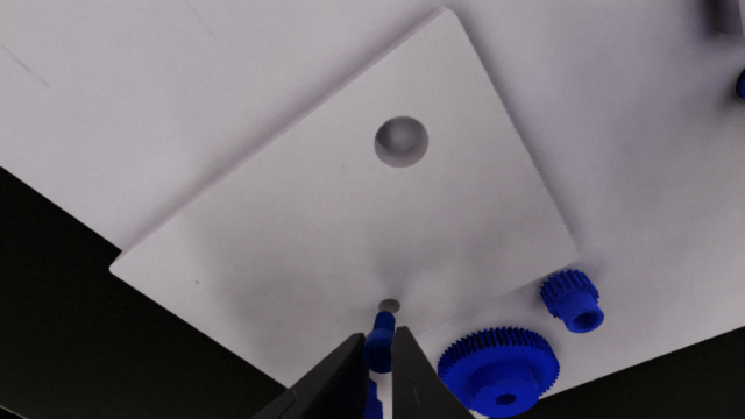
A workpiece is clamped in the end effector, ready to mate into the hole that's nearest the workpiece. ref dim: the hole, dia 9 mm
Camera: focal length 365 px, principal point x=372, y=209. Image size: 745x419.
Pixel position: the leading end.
x=385, y=320

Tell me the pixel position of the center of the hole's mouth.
x=389, y=307

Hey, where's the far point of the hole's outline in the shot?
x=389, y=314

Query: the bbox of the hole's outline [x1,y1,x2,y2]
[378, 299, 400, 314]

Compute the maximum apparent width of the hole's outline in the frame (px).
22 px

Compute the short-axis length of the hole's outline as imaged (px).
15 px

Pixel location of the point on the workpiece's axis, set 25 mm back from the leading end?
x=381, y=351

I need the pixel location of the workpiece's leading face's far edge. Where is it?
x=385, y=329

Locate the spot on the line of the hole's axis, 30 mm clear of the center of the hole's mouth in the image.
x=394, y=372

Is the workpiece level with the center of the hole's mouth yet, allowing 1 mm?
No

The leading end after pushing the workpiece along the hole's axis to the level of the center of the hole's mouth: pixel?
x=384, y=307

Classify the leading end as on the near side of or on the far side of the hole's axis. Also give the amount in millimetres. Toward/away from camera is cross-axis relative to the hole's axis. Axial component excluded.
Far side, 0.1 mm

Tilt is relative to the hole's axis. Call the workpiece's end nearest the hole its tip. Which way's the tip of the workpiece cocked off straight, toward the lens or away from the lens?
Away

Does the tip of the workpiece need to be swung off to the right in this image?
No.

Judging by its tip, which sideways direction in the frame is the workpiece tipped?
Right
